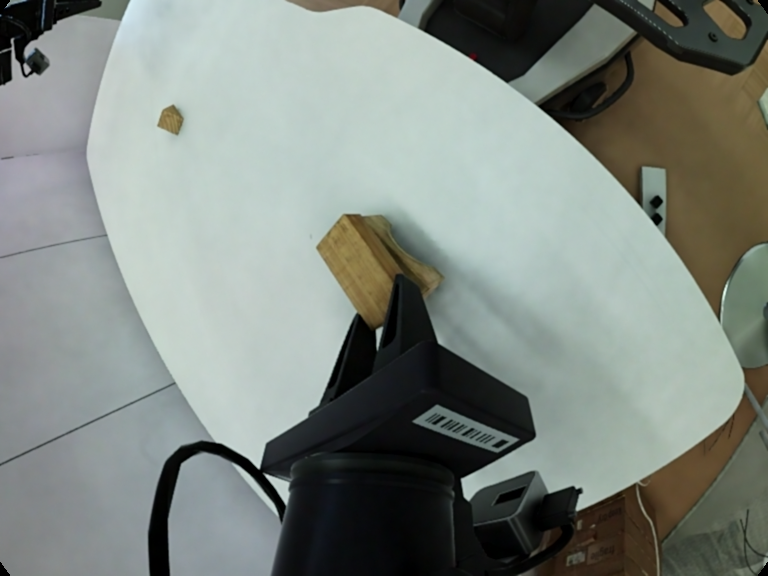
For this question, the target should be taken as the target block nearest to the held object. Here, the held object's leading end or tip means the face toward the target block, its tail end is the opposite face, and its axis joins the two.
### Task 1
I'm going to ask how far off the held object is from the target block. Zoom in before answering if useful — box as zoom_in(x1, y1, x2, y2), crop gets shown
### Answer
zoom_in(280, 190, 490, 400)
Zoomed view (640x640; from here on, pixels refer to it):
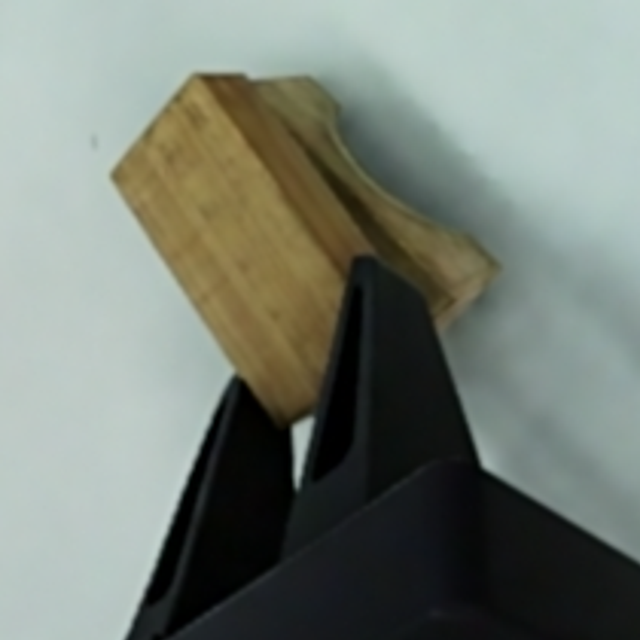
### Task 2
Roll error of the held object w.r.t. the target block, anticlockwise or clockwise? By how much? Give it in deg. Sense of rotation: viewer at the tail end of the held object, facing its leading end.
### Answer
7° clockwise
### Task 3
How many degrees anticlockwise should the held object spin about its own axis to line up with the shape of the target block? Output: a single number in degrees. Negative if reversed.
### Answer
7
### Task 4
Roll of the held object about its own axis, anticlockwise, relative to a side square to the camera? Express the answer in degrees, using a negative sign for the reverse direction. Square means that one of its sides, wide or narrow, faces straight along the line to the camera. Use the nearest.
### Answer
27
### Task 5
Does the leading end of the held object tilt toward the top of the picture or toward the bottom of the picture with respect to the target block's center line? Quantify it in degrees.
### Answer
4° down
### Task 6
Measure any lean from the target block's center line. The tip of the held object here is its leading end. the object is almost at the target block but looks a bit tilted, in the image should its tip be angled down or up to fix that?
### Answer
its tip should be angled up.
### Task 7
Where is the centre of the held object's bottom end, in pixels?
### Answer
(284, 241)
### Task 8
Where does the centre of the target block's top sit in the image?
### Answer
(299, 237)
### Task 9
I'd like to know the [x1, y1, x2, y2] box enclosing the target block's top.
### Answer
[161, 75, 458, 400]
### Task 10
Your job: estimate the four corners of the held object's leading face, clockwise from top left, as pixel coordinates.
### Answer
(245, 69), (432, 327), (323, 413), (158, 169)
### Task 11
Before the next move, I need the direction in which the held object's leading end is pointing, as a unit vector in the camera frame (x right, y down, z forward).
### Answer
[0.54, -0.17, 0.83]
